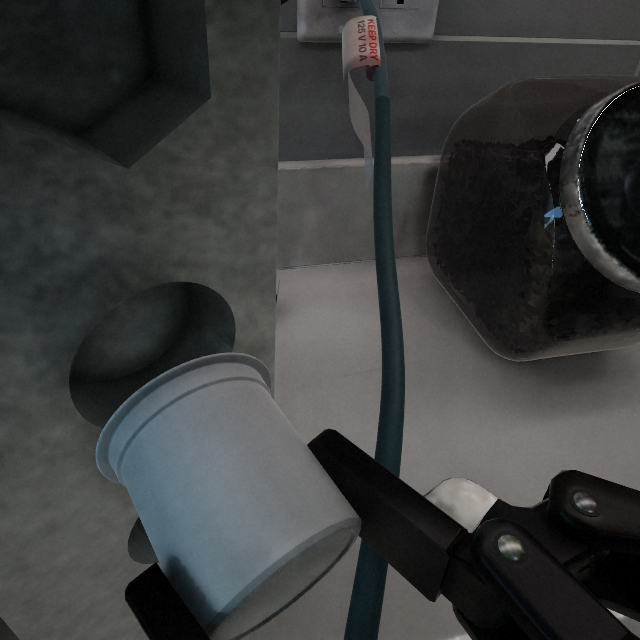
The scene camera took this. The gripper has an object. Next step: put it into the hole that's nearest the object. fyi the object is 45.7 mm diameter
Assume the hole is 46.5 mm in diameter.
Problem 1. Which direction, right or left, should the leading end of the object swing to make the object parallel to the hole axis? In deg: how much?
8 deg left

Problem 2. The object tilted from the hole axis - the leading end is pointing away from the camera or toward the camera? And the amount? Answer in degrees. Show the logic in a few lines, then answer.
If it were straight, the object would be seen about 52° from end-on
It's seen about 58° from end-on
Its rear end leans 58 - 52 = 6° away from the camera, so its leading end points toward the camera
Answer: 6 deg toward

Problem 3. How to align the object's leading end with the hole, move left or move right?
right

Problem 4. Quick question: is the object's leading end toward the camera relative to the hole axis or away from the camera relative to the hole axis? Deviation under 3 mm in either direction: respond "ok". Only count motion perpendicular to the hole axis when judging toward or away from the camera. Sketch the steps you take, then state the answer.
Leading end at (190, 418), hole at (162, 360)
Gap along the axis ≈ 17.2 mm
Pushed straight in, it lands at (158, 380)
Its miss has a component of 13.1 px away from the camera
Scale that way ≈ 2.6 px/mm
Offset = 13.1 / 2.6 = 5.0 mm
Answer: away
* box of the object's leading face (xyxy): [93, 349, 268, 480]
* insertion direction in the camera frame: [-0.68, -0.48, 0.56]
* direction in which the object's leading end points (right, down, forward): [-0.58, -0.62, 0.53]
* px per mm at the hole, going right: 3.9
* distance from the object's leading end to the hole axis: 6.6 mm
